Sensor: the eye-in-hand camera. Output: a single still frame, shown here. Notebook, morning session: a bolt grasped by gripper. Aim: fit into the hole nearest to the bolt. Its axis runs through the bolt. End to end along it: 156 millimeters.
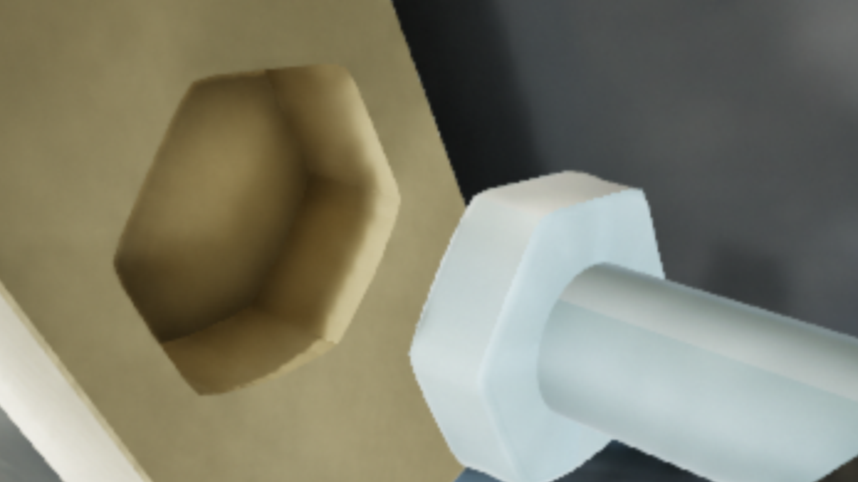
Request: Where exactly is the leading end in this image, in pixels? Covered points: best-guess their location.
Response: (505, 309)
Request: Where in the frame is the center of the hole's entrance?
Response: (273, 227)
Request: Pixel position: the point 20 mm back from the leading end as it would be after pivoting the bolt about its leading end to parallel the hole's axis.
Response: (649, 360)
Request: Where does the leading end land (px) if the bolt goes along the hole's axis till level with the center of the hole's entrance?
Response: (362, 258)
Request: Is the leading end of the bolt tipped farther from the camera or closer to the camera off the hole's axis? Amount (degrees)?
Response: 1 degree farther
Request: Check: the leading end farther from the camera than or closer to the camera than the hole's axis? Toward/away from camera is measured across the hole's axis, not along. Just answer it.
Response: Farther
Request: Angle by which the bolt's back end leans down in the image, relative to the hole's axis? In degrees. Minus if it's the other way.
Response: 0
